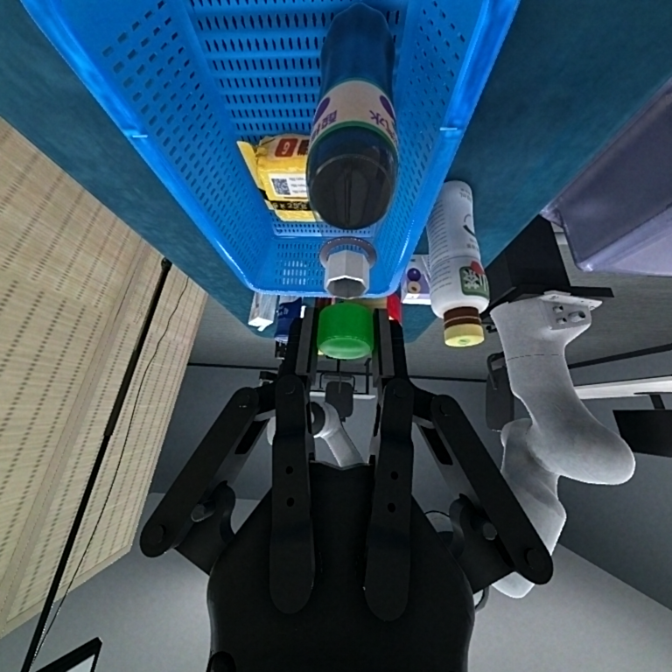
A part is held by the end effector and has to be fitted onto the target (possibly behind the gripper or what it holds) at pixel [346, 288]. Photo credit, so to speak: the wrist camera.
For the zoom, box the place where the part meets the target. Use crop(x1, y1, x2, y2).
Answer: crop(290, 250, 400, 360)
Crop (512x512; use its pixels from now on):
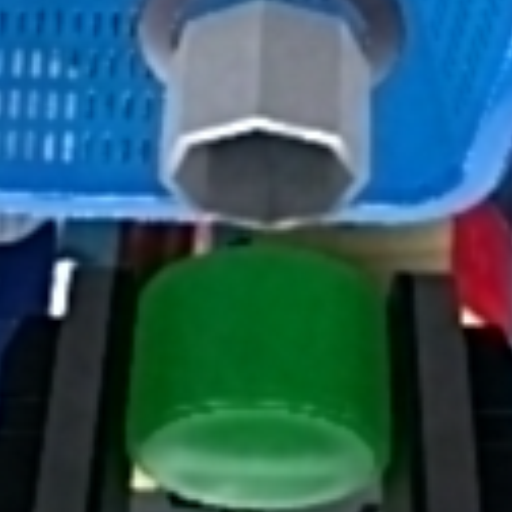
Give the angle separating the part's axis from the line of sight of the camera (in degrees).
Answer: 58
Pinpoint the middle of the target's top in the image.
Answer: (262, 180)
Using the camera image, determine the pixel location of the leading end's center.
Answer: (261, 320)
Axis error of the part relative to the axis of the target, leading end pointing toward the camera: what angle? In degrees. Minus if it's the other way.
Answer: -9
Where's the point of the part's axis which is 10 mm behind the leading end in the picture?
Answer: (259, 392)
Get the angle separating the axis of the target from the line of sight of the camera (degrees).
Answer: 59
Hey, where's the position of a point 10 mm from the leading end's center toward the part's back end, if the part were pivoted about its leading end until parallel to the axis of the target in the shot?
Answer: (257, 398)
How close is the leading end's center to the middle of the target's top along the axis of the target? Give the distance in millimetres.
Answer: 15.0 mm
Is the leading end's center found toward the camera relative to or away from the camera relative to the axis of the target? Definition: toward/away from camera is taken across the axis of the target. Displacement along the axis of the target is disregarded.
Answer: Away
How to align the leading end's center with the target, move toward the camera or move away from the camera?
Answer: Toward
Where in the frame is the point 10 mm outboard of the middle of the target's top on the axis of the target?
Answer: (258, 255)
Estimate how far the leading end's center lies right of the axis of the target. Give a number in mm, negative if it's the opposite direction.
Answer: 0.7
